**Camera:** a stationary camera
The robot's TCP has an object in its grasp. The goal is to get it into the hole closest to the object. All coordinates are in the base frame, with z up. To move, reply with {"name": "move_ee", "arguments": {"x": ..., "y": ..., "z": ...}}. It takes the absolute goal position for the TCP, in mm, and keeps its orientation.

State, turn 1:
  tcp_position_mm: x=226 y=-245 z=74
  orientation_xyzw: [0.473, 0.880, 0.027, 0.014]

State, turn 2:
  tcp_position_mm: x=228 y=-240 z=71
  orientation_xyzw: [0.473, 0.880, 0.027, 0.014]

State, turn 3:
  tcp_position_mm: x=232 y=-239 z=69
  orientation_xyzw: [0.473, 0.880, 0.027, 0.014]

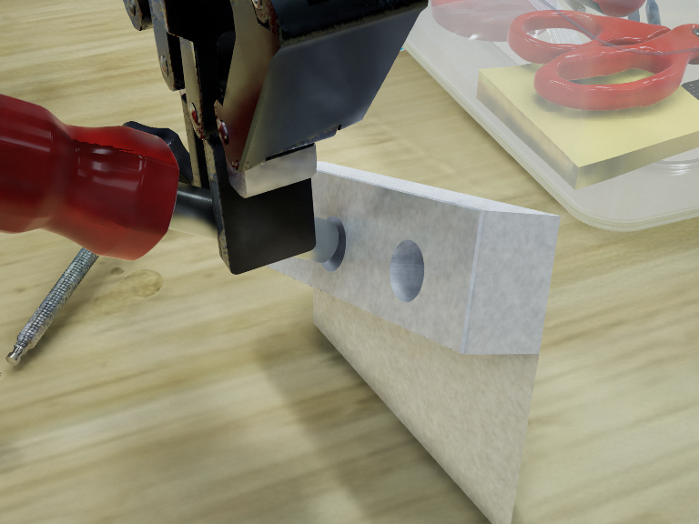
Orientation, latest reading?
[0.473, 0.880, 0.027, 0.014]
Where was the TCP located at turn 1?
x=226 y=-245 z=74
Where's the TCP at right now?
x=232 y=-239 z=69
